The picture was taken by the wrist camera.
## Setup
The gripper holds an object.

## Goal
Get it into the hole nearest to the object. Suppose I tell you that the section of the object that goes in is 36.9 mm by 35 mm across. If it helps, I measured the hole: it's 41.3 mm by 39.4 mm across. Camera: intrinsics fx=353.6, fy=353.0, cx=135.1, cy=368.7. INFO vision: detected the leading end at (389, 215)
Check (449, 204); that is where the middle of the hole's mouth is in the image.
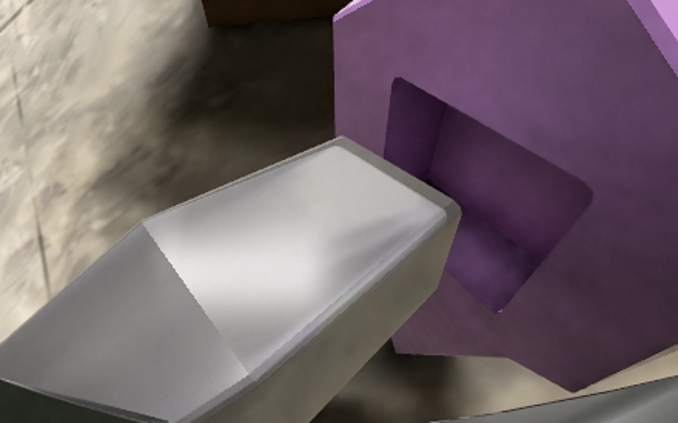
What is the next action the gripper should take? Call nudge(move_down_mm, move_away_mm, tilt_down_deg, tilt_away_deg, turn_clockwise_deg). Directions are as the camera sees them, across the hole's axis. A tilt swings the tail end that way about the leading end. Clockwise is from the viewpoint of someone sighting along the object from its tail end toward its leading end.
nudge(4.5, -0.1, -4, 1, 2)
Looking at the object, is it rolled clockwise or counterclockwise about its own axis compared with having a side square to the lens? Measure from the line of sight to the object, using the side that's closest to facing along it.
counterclockwise
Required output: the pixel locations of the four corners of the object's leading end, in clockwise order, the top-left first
(337, 130), (467, 205), (436, 294), (343, 221)
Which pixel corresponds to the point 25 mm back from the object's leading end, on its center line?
(287, 287)
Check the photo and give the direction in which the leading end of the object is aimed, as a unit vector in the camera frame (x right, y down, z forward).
[0.78, -0.57, -0.27]
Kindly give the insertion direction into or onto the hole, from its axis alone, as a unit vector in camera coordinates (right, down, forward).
[0.82, -0.50, -0.29]
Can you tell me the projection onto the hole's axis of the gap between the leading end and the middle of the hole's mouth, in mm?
9.9
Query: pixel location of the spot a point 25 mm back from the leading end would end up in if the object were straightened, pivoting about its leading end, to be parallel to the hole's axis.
(282, 281)
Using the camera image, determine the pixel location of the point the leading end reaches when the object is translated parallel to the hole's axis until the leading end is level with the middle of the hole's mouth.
(437, 186)
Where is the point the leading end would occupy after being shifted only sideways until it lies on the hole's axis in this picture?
(400, 233)
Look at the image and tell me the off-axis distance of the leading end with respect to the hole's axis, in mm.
4.5
